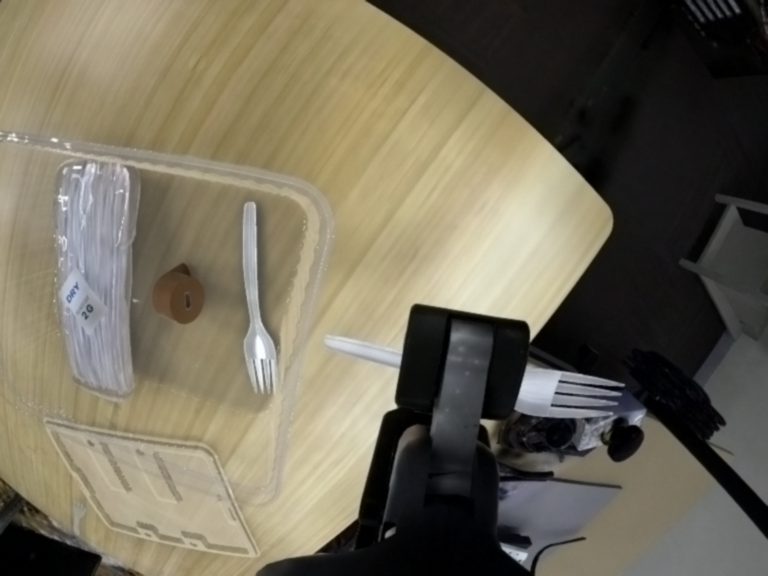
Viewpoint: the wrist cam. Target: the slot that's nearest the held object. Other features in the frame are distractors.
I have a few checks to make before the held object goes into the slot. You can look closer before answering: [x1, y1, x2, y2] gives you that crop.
[120, 210, 390, 480]
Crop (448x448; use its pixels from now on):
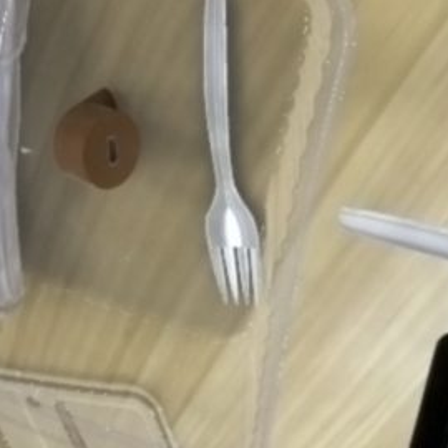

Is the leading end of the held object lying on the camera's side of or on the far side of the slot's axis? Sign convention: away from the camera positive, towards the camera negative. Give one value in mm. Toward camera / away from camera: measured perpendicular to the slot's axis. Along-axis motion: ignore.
-2
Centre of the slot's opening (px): (112, 150)
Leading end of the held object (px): (339, 216)
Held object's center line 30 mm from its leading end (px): (424, 237)
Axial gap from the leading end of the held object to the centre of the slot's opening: 113 mm
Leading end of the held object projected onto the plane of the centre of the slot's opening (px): (109, 148)
